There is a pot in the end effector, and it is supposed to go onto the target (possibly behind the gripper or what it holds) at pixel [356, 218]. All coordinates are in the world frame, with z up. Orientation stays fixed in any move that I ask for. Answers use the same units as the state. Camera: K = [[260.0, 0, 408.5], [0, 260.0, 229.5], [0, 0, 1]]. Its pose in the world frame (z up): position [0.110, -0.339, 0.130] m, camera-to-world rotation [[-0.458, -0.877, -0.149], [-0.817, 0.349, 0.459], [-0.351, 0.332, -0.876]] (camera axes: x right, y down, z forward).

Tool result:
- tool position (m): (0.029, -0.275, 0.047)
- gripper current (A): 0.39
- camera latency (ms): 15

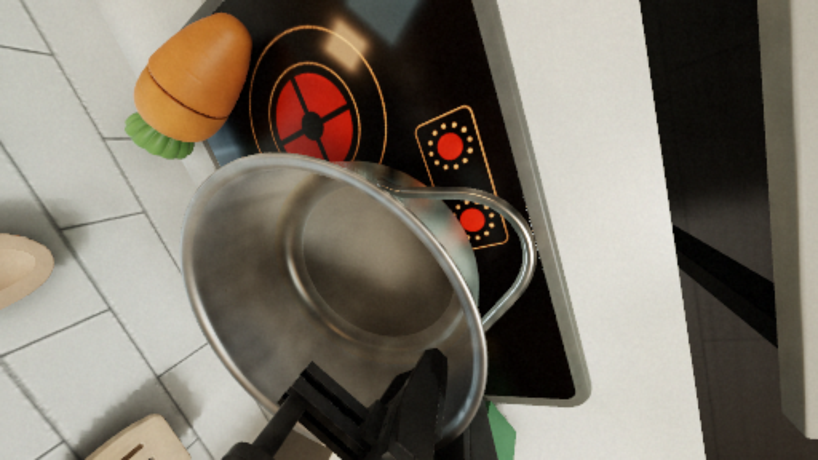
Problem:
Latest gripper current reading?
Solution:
0.39 A
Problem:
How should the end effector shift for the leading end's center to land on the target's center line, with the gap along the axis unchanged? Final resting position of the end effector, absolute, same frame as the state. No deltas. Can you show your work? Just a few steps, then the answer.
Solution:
Now at (0.029, -0.275, 0.047)
Move by (0.026, 0.008, 0.000)
x: 0.029 + 0.026 = 0.055
y: -0.275 + 0.008 = -0.267
z: 0.047 + 0.000 = 0.047
Answer: (0.055, -0.267, 0.047)
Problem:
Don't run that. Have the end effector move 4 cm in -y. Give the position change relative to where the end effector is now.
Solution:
(0.000, -0.040, 0.000)
